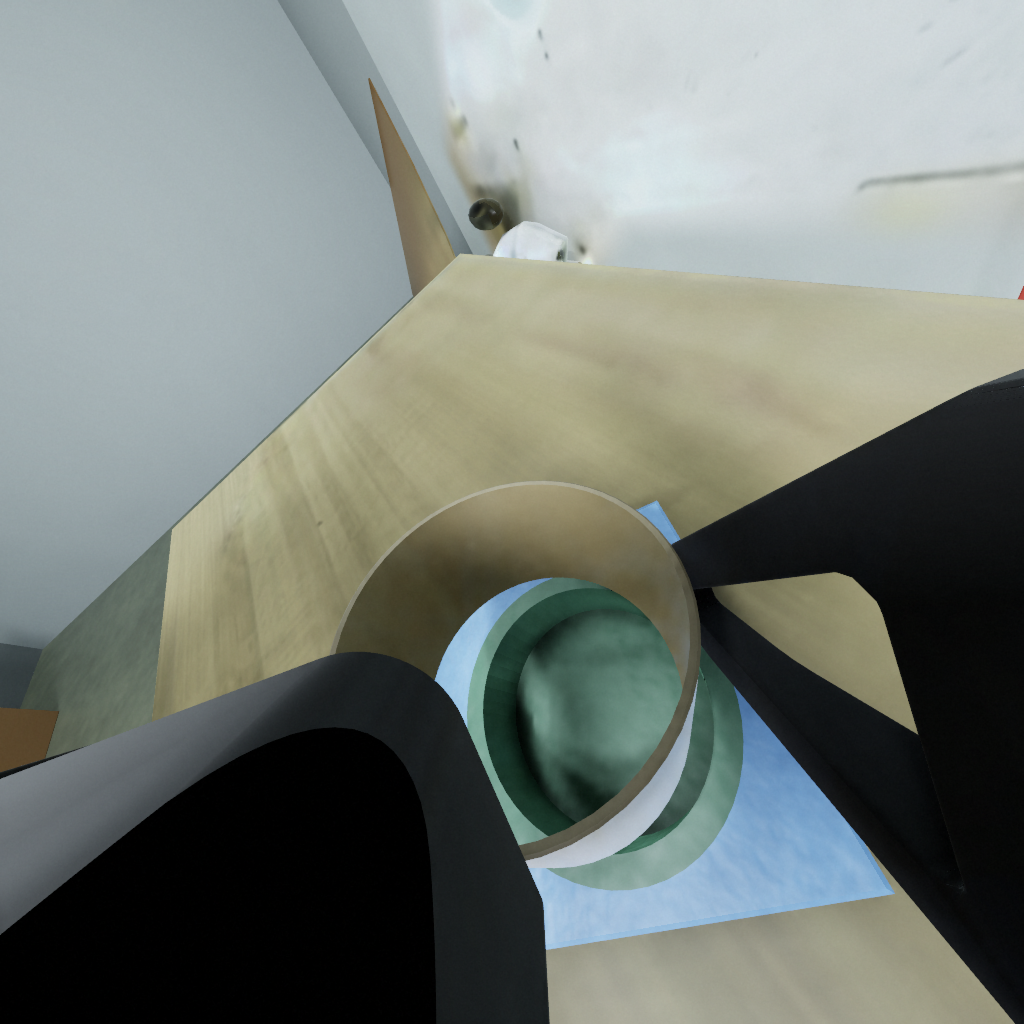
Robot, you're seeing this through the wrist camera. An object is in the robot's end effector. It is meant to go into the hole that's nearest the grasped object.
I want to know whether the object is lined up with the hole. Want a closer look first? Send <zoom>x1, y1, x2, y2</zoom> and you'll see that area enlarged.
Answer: <zoom>390, 430, 910, 950</zoom>
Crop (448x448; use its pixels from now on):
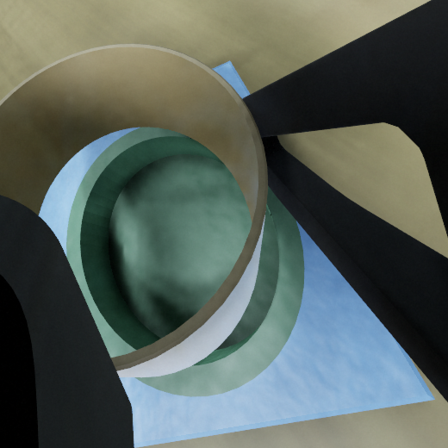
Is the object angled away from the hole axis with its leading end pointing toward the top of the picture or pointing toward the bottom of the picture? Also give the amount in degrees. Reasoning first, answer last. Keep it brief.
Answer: Leading end at (134, 220)
30 mm back along its center line: (109, 184)
If it were straight, that would be at (93, 205)
The difference has a component of 25.3 px toward the top of the picture
At about 3.74 px/mm, that's 25.3 / 3.74 = 6.8 mm
Its tail end leans asin(6.8 / 30) = 13° that way, so its leading end points toward the bottom of the picture
Answer: down, 13 deg
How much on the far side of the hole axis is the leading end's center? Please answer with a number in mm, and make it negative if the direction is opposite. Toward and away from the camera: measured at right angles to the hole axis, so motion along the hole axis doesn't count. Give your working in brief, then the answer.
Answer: Leading end at (134, 220), hole at (166, 231)
Gap along the axis ≈ 25.4 mm
Pushed straight in, it lands at (157, 228)
Its miss has a component of 9.6 px further from the camera
Scale that way ≈ 2.42 px/mm
Offset = 9.6 / 2.42 = 4.0 mm
Answer: 4.0
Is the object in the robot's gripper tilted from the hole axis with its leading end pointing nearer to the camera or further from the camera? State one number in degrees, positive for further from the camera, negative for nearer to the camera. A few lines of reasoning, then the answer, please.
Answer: Leading end at (134, 220)
30 mm back along its center line: (109, 184)
If it were straight, that would be at (93, 205)
The difference has a component of 7.0 px nearer to the camera
At about 3.08 px/mm, that's 7.0 / 3.08 = 2.3 mm
Its tail end leans asin(2.3 / 30) = 4° that way, so its leading end points further from the camera
Answer: 4
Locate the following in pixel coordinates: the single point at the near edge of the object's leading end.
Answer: (258, 267)
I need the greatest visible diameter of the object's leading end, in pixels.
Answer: 253 px
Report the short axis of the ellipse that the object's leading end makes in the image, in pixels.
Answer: 228 px
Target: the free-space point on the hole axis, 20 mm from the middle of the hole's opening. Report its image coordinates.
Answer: (149, 225)
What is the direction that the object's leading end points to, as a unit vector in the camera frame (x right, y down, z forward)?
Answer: [0.30, 0.67, 0.68]
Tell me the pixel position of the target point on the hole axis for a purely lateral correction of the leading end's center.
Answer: (144, 224)
